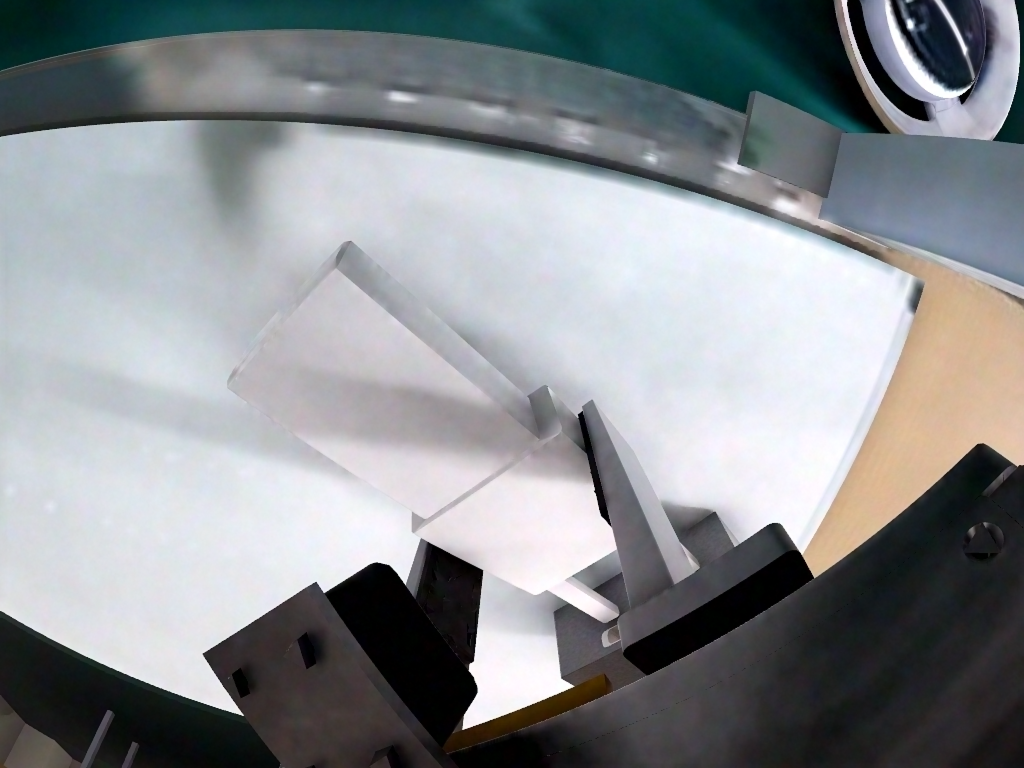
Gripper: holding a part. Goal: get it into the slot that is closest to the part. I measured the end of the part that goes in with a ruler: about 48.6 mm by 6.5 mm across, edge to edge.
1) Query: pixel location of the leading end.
[649, 592]
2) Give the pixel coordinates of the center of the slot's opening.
[657, 610]
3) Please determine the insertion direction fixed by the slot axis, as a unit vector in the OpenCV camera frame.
[0.65, 0.68, 0.33]
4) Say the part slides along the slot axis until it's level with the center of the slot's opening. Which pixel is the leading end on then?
[651, 593]
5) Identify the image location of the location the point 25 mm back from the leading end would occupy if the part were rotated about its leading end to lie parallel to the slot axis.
[617, 563]
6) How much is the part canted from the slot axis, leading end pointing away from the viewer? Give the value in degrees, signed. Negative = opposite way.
10
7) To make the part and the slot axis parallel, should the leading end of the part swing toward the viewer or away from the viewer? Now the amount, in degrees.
toward, 10°
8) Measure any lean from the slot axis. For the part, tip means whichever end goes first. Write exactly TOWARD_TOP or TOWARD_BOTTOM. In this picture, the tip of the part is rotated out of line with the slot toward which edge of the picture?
TOWARD_TOP
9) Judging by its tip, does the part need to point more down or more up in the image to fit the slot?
down
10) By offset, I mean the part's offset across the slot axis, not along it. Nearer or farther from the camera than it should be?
farther
